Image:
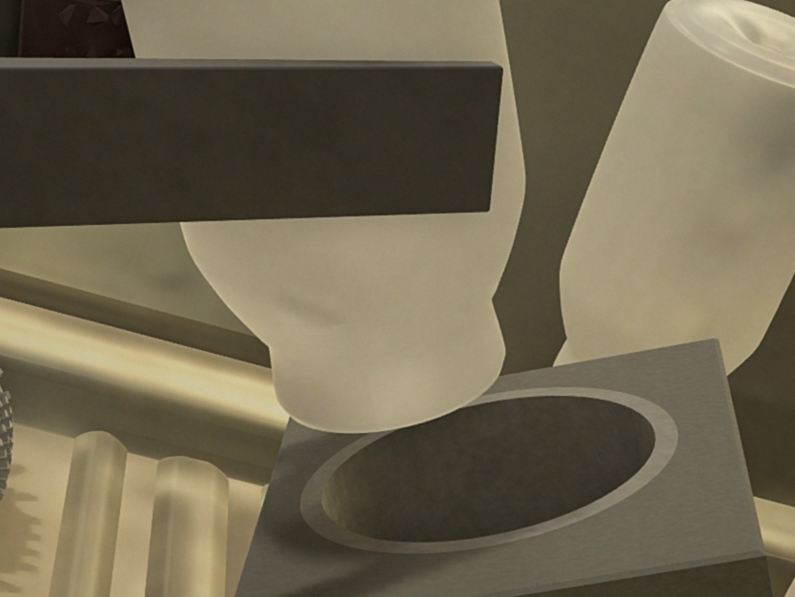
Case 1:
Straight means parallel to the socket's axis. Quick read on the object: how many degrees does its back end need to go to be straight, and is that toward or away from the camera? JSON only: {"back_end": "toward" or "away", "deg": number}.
{"back_end": "away", "deg": 4.3}

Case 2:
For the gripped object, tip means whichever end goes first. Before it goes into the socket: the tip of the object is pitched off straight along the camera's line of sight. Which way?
Away from the lens

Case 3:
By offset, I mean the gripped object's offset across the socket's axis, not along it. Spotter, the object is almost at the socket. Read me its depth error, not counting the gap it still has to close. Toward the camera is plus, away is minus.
-1.4 mm

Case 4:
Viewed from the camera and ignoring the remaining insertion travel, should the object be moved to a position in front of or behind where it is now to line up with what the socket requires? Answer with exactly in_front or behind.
in_front

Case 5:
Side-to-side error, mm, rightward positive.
-11.8 mm
